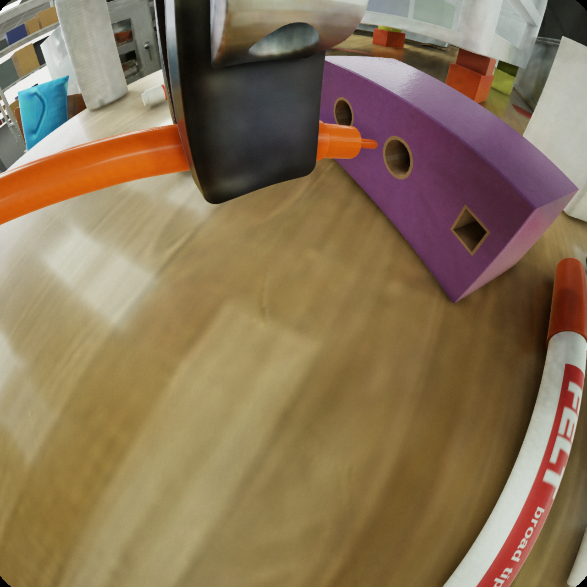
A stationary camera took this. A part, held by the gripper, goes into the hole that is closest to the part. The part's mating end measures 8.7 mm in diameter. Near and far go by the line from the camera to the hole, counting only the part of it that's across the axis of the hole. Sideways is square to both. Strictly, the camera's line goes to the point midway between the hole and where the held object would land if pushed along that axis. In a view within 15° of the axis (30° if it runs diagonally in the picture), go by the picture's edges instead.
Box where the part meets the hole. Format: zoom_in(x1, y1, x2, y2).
zoom_in(310, 70, 460, 220)
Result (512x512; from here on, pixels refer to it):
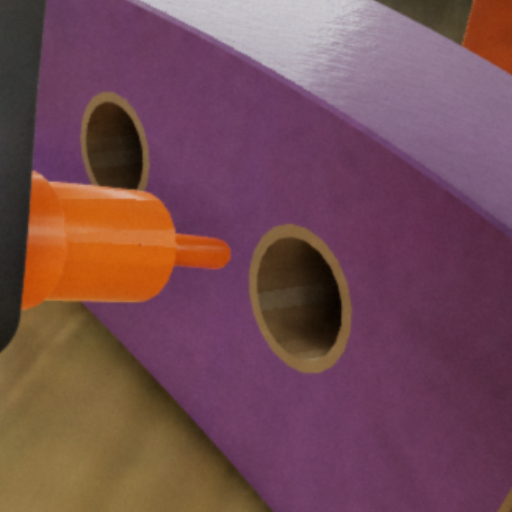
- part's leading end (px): (226, 254)
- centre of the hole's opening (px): (297, 299)
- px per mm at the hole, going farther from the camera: 7.3
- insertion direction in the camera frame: [0.91, -0.35, 0.21]
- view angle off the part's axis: 43°
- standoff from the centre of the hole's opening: 8 mm
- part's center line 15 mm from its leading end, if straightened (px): (63, 280)
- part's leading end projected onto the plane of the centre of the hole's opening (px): (303, 245)
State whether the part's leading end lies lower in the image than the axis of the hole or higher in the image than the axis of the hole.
higher
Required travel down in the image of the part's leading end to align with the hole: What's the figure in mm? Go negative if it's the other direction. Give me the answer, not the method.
5
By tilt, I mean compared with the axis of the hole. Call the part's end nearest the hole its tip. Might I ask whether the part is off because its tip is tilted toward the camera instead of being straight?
No
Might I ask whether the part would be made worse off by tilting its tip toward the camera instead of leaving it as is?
No
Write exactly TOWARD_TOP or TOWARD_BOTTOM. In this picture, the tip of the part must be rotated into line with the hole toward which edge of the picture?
TOWARD_TOP
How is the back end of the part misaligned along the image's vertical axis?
Tilted up
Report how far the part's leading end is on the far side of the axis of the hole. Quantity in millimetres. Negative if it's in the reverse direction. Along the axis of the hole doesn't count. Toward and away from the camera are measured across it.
-2
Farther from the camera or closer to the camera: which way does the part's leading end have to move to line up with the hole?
farther
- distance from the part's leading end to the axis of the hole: 5 mm
